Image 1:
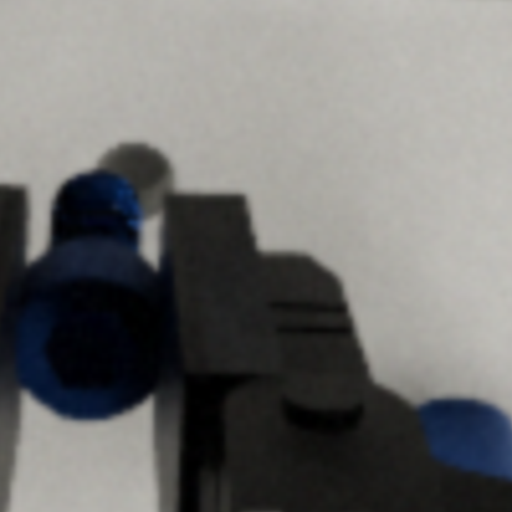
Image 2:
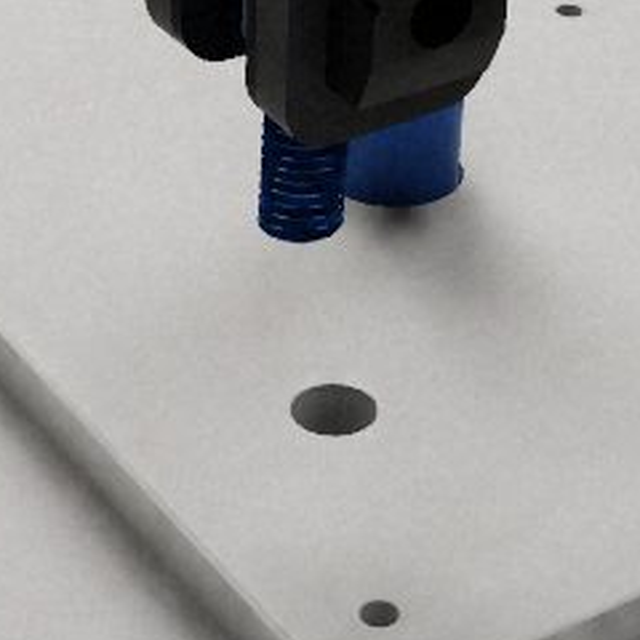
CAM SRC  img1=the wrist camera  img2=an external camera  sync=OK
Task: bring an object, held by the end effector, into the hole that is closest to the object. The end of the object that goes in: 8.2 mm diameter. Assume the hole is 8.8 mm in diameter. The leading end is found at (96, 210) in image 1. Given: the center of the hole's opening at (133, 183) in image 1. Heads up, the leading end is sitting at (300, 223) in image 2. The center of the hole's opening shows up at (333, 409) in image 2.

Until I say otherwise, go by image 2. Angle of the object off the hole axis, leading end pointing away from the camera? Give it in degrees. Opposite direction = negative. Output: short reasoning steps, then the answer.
Leading end at (300, 223)
10 mm back along its center line: (305, 133)
If it were straight, that would be at (303, 133)
The difference has a component of 0.2 px away from the camera
At about 5.3 px/mm, that's 0.2 / 5.3 = 0.0 mm
Its back end leans asin(0.0 / 10) = 0° that way
Answer: 0
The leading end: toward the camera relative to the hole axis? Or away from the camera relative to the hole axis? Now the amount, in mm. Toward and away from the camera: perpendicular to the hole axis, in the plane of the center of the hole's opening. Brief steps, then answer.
Image 2: leading end at (300, 223), hole at (333, 409)
Image 1: leading end at (96, 210), hole at (133, 183)
Let g be the gap along the axis, d the offset away from image 2's camera, and s the offset to the right in image 2
s ≈ -4.1 mm
In image 2 it looks 17.5 mm out along the axis: 0.81 g + 0.59 d + 0.01 s = 17.5
In image 1 it looks -3.5 mm across the axis (right is positive): 0.79 d - 0.61 s = -3.5
Solving: g = 27.2 mm, d = -7.6 mm
Answer: Toward, 7.6 mm
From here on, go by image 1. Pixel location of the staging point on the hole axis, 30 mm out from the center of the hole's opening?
(136, 299)
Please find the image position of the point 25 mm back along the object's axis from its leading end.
(90, 332)
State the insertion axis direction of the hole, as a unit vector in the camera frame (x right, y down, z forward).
[0.03, -0.27, 0.96]
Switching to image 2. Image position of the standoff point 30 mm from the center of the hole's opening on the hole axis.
(345, 160)
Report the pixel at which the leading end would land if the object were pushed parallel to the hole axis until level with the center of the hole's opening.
(291, 452)
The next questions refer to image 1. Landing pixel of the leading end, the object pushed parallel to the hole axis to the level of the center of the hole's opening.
(98, 114)
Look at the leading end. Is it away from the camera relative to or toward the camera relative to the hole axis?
Toward
